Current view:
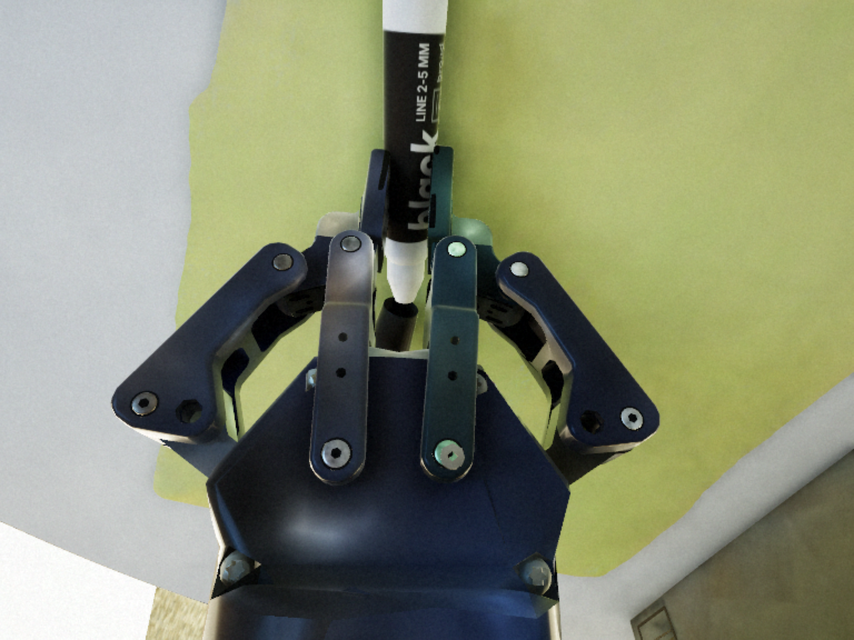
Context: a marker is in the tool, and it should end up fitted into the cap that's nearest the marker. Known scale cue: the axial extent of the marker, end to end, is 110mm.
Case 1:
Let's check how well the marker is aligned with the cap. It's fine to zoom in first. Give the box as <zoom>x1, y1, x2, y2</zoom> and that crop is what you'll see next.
<zoom>310, 190, 480, 360</zoom>
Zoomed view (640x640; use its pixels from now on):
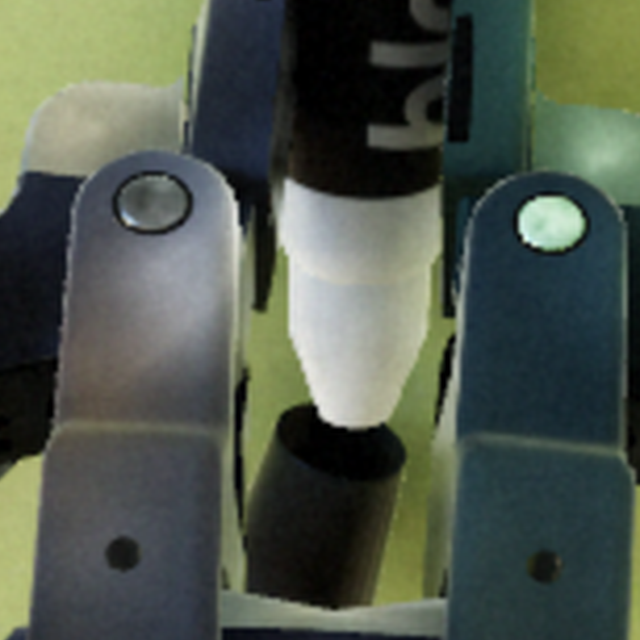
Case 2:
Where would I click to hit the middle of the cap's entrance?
x=340, y=442
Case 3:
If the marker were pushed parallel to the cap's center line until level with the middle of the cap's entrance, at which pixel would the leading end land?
x=340, y=453
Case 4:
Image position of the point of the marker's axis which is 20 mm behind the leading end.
x=361, y=239
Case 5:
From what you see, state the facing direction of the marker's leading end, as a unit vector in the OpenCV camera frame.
[-0.06, 0.82, 0.57]
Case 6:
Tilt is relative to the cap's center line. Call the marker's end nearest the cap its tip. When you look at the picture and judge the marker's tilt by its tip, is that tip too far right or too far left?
The tip is too far right.
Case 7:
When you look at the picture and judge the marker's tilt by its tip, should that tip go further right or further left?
The tip should go further left.
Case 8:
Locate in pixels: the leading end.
x=355, y=407
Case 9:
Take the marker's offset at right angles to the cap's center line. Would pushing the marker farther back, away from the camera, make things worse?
No
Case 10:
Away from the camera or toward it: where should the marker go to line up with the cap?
Away from it
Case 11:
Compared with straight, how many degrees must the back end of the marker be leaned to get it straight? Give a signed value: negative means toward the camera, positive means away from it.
+3°
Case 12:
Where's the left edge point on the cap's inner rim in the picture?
x=276, y=422
